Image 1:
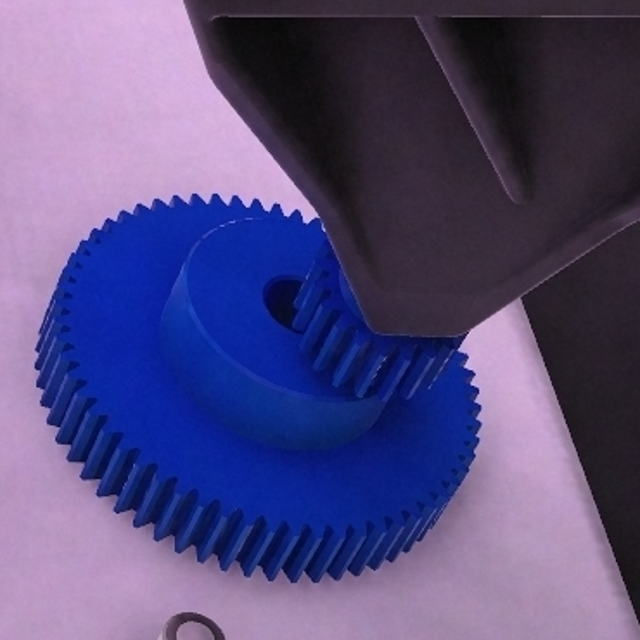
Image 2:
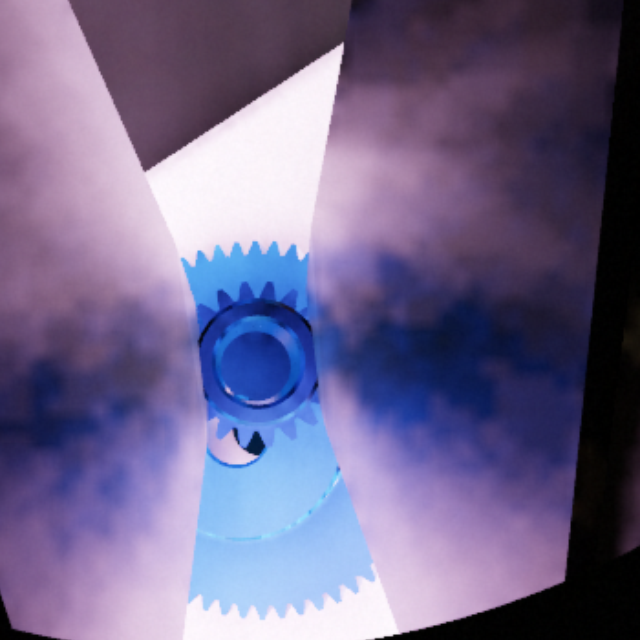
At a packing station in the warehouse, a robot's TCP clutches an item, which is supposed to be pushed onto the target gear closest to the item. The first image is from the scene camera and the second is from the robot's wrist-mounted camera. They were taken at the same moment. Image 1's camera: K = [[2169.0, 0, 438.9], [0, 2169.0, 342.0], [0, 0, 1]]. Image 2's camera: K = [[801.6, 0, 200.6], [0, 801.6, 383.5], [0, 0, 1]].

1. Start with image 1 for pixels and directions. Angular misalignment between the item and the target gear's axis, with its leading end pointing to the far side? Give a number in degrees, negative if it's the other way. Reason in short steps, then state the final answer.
If it were straight, the item would be seen about 49° from end-on
It's seen about 37° from end-on
Its tail end leans 49 - 37 = 12° to the near side, so its leading end points to the far side
So: 12

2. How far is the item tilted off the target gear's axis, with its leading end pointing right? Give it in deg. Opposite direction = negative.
0

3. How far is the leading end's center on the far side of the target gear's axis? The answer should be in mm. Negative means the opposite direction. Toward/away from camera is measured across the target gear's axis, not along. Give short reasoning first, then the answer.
Image 1: leading end at [372, 329], target gear at [301, 304]
Image 2: leading end at [255, 366], target gear at [235, 431]
Let g be the gap along the axis, d the offset away from image 1's camera, and s the offset to the right in image 1
s ≈ 9.9 mm
In image 1 it looks 1.4 mm out along the axis: 0.75 g + 0.67 d - 0.02 s = 1.4
In image 2 it looks -4.5 mm out along the axis: 0.22 g + 0.95 d - 0.24 s = -4.5
Solving: g = 5.2 mm, d = -3.4 mm
So: -3.4

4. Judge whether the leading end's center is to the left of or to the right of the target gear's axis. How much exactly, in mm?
right, 9.9 mm
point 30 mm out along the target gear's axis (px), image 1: [383, 146]
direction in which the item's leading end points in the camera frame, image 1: [-0.32, 0.52, 0.80]
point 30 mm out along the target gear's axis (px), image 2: [179, 441]
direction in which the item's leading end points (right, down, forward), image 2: [0.05, 0.00, 1.00]
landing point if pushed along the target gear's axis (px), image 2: [262, 367]
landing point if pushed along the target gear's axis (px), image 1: [358, 354]
